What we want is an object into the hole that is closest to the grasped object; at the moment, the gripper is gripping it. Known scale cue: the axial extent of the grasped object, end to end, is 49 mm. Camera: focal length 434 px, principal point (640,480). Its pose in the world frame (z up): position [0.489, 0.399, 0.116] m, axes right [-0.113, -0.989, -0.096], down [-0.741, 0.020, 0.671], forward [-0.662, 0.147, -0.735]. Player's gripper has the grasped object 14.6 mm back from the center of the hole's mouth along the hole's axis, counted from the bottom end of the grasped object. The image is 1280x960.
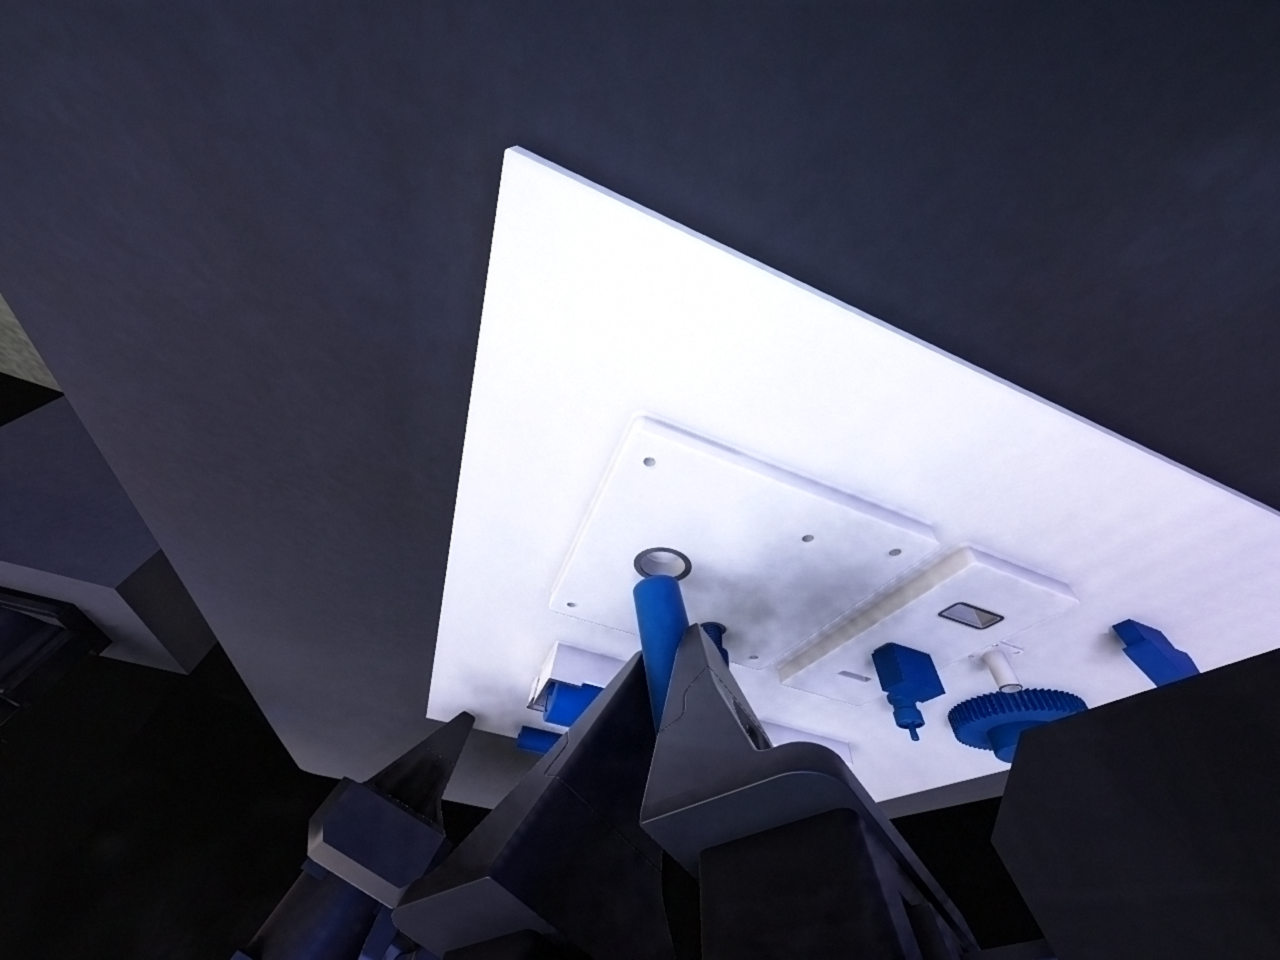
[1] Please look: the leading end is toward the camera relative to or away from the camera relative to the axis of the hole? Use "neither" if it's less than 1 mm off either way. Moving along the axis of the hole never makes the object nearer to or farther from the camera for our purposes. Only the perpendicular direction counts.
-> Toward
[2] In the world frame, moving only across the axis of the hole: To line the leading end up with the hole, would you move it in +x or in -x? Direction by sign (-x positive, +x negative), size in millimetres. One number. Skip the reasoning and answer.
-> 7.1
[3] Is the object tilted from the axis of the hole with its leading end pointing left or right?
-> Left
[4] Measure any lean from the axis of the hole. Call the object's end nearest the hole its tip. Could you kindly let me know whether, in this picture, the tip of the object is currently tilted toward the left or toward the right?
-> The tip is tilted toward the left.
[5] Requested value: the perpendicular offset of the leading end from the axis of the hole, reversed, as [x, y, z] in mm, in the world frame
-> [-7.1, -0.9, 0.0]
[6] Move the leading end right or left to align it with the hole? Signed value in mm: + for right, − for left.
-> 1.8
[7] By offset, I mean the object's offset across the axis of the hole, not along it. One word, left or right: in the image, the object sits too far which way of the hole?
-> left
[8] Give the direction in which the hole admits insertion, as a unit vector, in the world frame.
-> [0.00, 0.00, -1.00]
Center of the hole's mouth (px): (662,565)
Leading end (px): (655,587)
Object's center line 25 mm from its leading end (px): (670,657)
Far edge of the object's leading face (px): (654,600)
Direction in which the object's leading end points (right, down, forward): [-0.15, -0.66, 0.74]
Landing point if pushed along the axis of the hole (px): (658,554)
